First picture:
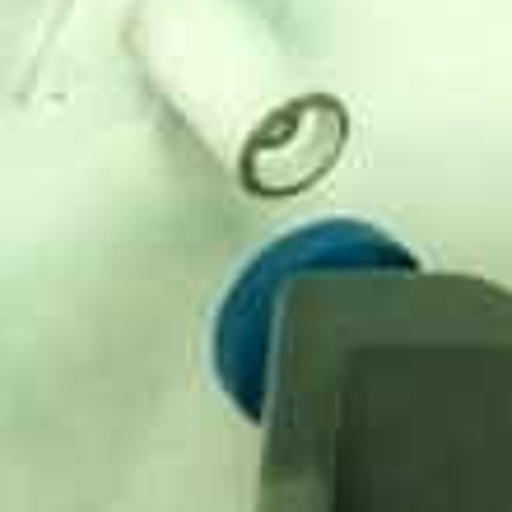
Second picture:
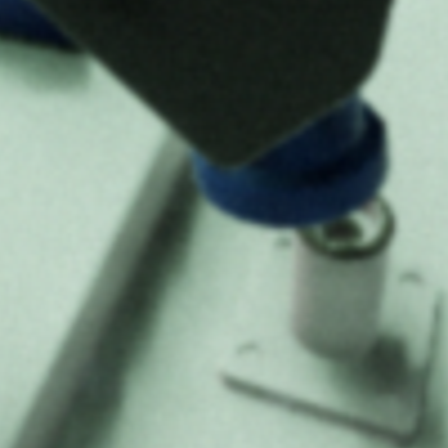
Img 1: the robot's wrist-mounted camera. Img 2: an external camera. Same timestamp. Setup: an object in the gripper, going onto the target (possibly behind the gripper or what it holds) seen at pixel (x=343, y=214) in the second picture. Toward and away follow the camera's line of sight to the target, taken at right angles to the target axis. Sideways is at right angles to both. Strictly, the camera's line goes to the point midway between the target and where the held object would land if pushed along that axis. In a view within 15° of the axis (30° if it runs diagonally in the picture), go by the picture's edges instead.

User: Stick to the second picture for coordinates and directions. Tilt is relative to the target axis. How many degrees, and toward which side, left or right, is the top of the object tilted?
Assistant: 8 degrees, left
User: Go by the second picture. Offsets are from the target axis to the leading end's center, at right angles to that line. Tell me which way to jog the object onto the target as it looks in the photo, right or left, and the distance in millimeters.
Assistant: Right, 4 millimeters
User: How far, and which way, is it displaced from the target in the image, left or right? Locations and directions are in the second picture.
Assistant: 4 mm left
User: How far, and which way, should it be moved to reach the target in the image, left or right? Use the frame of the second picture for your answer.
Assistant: 4 mm right
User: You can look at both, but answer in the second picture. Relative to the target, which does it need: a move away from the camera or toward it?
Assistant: away
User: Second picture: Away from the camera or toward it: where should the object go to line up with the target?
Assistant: Away from it
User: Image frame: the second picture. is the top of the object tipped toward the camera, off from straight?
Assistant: no
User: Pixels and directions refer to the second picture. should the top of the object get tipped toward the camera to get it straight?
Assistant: yes
